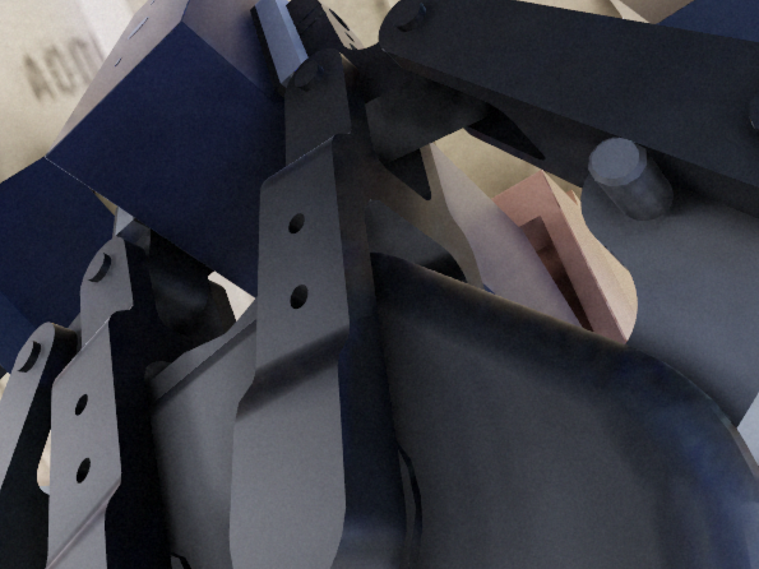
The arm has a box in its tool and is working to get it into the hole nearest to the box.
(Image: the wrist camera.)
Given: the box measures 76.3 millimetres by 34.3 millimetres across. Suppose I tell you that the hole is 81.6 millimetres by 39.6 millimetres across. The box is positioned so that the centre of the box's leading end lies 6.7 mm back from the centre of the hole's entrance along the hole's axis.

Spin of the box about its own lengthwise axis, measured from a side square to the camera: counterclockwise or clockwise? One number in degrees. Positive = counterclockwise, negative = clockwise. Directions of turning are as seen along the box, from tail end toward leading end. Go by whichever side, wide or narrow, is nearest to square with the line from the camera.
-21
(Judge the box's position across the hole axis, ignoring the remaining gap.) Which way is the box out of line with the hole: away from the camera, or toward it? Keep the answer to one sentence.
It is out of line toward the camera.
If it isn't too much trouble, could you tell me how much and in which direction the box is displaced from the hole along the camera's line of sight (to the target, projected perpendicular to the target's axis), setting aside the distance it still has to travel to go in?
2 mm toward the camera
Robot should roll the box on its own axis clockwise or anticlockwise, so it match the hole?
clockwise
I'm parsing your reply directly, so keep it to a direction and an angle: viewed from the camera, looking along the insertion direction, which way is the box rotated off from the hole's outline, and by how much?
counterclockwise 10°
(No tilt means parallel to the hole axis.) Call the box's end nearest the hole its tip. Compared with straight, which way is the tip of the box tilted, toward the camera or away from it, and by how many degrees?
Toward the camera, 7°
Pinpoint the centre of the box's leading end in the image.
(527, 337)
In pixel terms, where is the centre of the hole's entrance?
(532, 339)
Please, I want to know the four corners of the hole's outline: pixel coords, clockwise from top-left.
(454, 262), (540, 215), (650, 455), (522, 500)
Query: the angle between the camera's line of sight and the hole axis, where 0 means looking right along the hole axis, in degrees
31
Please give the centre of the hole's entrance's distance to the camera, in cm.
22.0 cm
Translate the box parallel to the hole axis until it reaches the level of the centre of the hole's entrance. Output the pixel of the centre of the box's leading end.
(537, 344)
